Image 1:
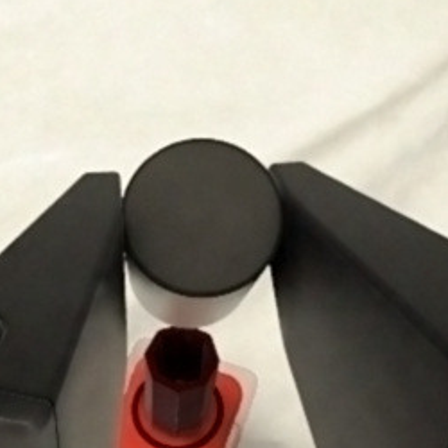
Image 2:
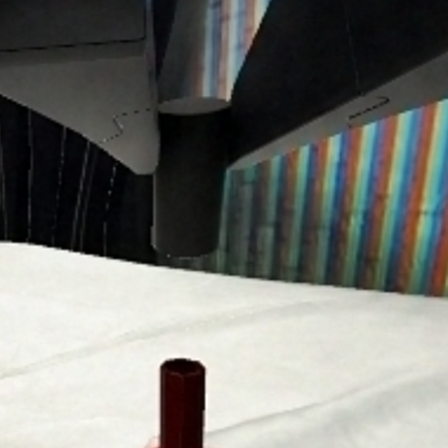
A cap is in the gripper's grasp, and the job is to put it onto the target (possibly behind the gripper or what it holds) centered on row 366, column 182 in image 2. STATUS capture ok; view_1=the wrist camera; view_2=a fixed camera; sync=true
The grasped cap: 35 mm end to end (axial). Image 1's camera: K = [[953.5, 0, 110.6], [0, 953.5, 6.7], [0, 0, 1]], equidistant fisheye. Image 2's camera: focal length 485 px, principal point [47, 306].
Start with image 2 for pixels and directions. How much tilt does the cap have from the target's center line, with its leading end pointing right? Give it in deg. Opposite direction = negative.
-1.6
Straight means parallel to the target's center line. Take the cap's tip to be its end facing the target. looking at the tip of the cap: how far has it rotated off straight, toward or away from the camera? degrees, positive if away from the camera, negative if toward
+15.9°
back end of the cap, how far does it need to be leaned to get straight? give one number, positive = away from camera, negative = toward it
+15.9°
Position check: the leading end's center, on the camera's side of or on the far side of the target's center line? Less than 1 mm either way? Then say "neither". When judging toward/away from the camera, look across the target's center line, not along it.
neither
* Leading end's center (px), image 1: [190, 267]
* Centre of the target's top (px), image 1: [181, 357]
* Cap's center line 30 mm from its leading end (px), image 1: [200, 224]
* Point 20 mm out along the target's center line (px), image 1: [185, 313]
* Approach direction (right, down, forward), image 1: [0.04, 0.65, 0.76]
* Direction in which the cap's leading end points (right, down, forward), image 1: [0.04, 0.41, 0.91]
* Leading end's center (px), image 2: [185, 243]
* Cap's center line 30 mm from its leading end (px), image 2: [191, 125]
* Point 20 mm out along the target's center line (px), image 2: [183, 299]
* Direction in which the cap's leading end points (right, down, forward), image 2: [0.11, 0.83, 0.54]
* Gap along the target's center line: 35 mm
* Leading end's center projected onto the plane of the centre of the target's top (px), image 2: [183, 366]
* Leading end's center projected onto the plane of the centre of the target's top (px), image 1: [183, 353]
